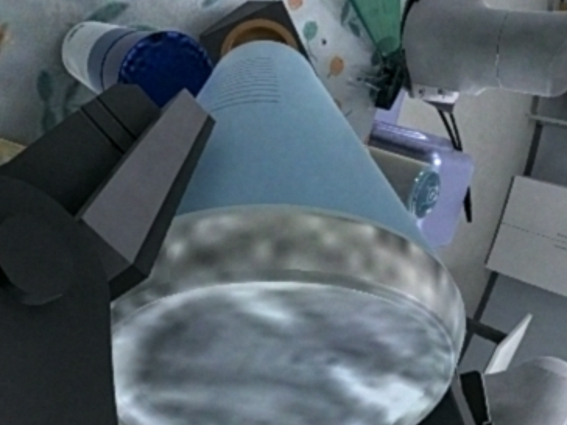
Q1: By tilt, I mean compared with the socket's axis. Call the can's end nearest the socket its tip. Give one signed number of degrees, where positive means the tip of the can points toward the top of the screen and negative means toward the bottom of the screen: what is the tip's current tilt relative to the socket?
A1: 4
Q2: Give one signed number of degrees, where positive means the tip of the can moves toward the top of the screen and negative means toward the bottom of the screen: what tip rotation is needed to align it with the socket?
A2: -4
